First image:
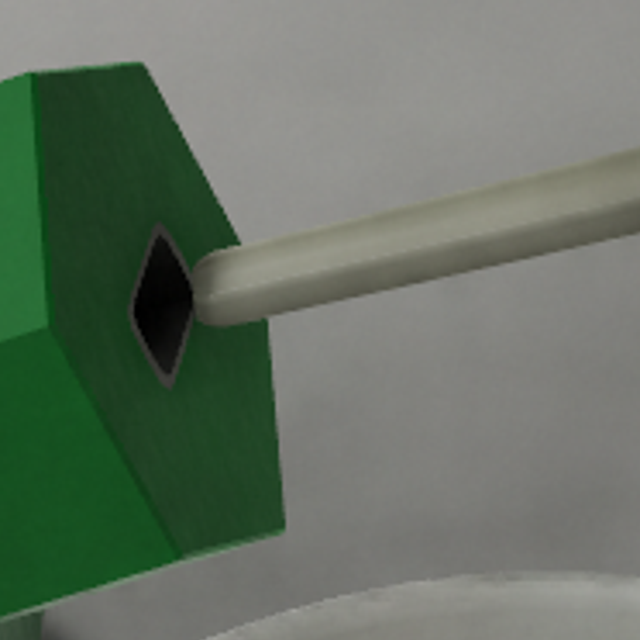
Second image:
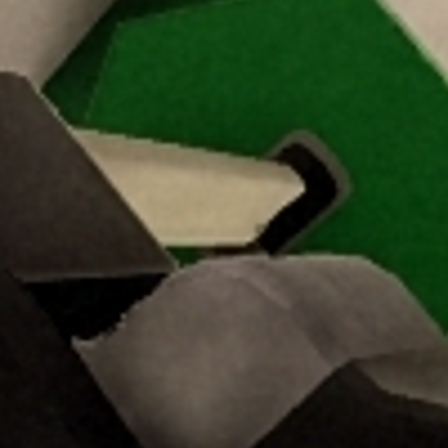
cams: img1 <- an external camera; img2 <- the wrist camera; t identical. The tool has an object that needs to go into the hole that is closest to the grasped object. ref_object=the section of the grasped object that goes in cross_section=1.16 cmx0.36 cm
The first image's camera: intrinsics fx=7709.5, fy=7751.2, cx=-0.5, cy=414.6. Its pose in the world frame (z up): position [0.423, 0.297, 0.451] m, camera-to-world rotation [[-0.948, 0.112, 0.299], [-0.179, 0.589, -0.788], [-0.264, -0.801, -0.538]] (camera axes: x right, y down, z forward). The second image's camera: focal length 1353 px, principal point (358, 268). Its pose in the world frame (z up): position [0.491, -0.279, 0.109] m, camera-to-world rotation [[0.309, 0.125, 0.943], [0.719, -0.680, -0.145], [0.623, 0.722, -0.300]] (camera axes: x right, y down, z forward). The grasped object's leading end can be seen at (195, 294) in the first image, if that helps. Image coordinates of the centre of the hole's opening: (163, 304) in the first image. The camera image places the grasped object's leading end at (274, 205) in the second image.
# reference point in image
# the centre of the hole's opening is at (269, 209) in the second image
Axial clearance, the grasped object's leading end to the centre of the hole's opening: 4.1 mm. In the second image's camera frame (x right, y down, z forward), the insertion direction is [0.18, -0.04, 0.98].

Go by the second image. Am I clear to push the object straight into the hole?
Not yet. Swing the object's rear end 15° right, pivoting on its leading end. Then guide it straight in.
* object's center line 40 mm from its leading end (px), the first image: (597, 199)
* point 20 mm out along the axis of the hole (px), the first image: (347, 244)
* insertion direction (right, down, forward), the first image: [-0.87, 0.28, 0.39]
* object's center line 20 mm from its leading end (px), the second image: (174, 198)
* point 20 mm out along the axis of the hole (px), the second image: (219, 207)
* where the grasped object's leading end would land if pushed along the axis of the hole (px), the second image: (282, 206)
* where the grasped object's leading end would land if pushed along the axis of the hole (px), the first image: (158, 306)
